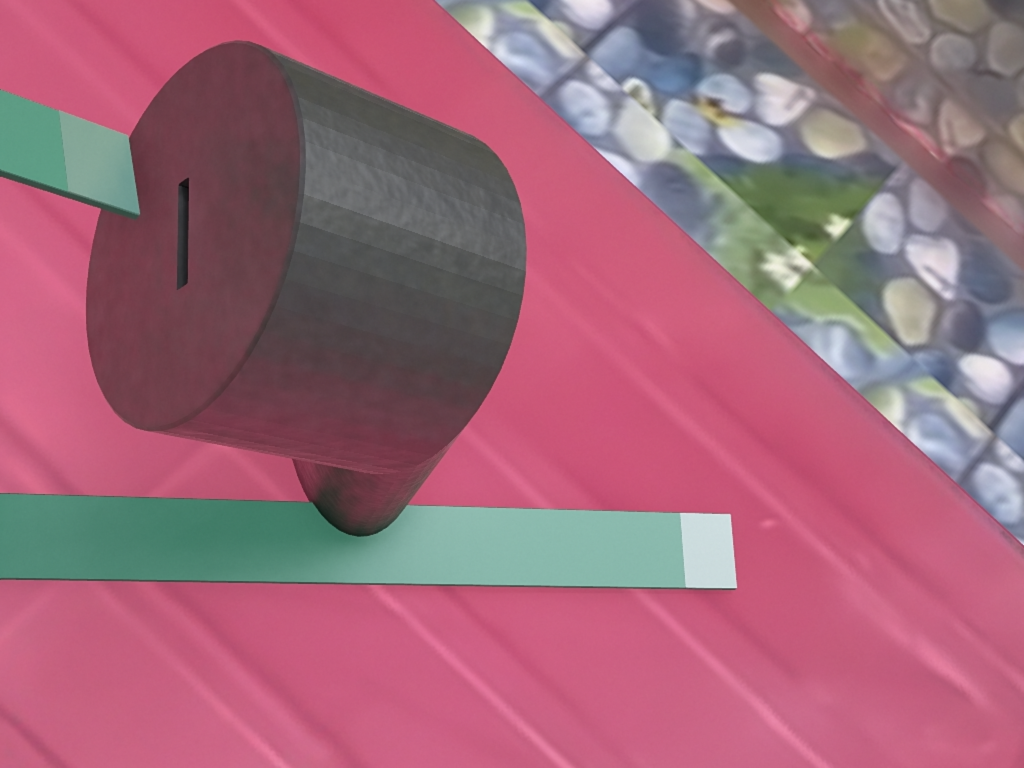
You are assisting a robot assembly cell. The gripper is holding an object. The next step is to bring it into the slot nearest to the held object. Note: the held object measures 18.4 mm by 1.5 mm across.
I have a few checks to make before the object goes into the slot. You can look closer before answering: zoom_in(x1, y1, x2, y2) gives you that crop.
zoom_in(0, 10, 360, 370)
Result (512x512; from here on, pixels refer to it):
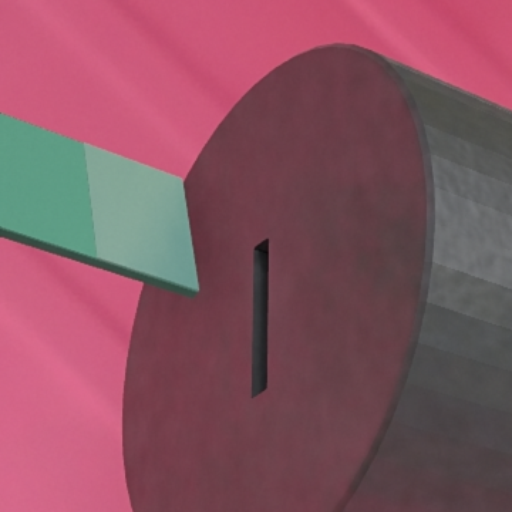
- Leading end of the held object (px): [187, 236]
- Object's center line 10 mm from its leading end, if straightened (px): [110, 211]
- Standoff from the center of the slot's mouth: 8.4 mm
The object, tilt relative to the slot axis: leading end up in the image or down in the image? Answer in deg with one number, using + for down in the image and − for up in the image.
1
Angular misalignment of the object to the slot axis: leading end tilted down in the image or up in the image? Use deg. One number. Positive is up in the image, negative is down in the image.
-1
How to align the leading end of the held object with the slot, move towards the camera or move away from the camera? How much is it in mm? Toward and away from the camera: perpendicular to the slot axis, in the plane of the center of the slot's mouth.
Towards, 7.2 mm
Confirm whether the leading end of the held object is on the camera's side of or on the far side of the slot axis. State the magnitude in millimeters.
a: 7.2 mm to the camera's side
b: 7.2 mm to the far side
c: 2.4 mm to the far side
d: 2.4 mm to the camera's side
b
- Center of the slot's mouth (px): [260, 317]
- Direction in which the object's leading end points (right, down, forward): [0.71, 0.20, 0.68]
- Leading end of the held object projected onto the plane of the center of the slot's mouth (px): [249, 257]
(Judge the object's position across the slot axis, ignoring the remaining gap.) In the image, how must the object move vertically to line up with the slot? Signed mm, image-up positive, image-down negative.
-6.6 mm
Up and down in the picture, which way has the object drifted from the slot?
Up
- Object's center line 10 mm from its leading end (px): [111, 210]
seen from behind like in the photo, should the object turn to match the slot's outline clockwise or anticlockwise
clockwise
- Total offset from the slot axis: 9.7 mm
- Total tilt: 1°
